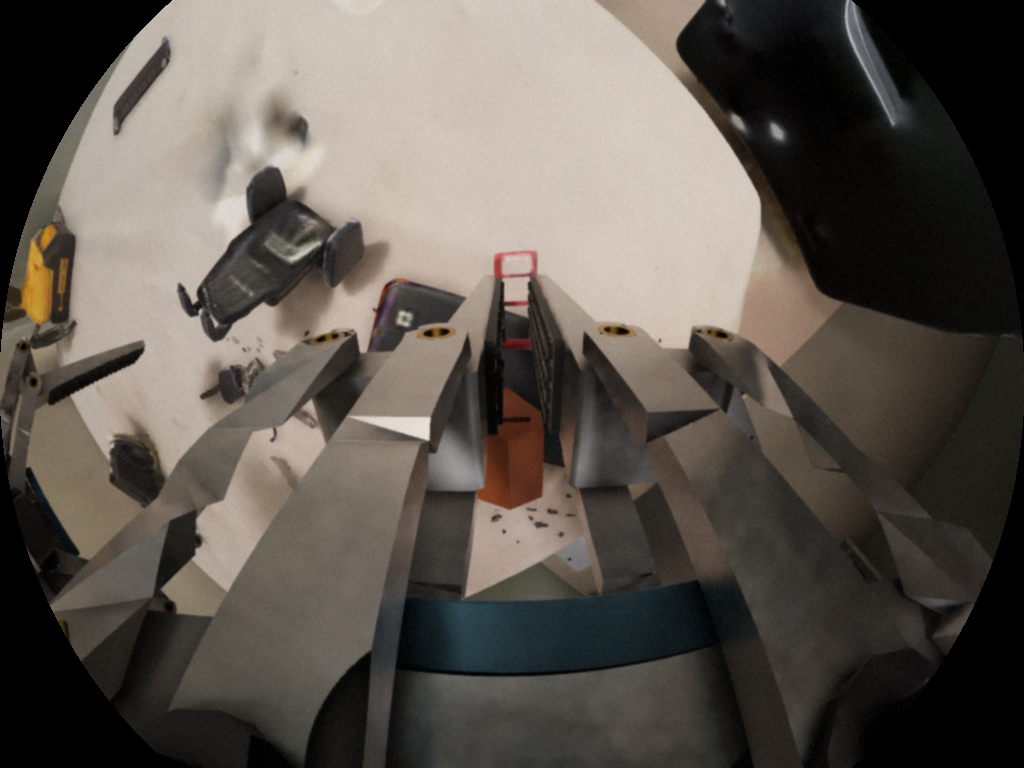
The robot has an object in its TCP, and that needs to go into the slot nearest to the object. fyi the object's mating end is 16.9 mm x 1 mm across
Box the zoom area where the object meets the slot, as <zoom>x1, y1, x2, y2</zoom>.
<zoom>390, 190, 670, 470</zoom>
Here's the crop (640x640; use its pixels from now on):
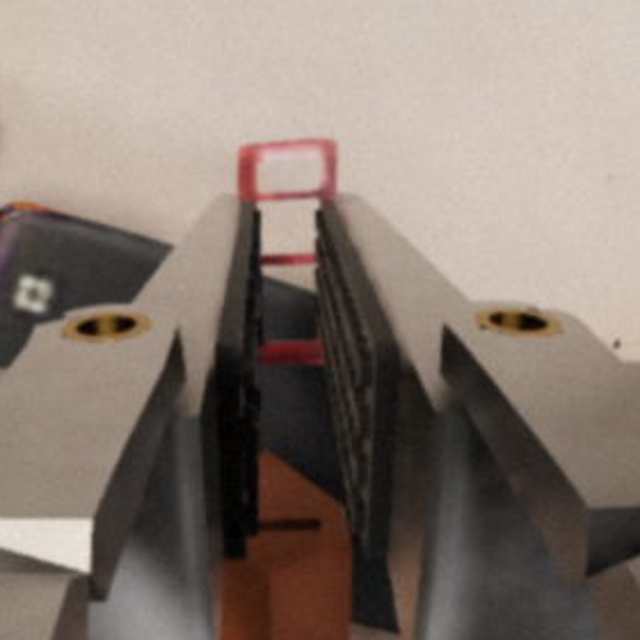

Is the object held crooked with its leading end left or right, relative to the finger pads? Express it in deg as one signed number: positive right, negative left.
+1

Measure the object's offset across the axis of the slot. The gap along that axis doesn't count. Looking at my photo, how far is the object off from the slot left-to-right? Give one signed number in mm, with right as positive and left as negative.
+4 mm

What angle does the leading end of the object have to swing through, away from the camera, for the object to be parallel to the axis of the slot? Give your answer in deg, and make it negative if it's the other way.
-8

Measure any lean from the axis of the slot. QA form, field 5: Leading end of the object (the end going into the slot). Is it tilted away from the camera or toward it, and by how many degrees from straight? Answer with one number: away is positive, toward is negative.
8°

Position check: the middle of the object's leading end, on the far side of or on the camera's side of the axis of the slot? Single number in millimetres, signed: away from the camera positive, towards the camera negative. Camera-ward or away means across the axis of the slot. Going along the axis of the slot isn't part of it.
-6

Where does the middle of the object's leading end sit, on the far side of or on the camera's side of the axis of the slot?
Camera's side
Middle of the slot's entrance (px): (268, 525)
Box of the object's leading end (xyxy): [240, 363, 332, 366]
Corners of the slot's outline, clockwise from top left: (216, 521), (320, 518), (322, 529), (214, 532)
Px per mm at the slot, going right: 5.1
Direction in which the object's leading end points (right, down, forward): [0.03, 0.88, 0.46]
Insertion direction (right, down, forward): [0.02, 0.94, 0.34]
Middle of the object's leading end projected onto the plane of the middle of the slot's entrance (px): (289, 538)
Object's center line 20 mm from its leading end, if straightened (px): (284, 251)
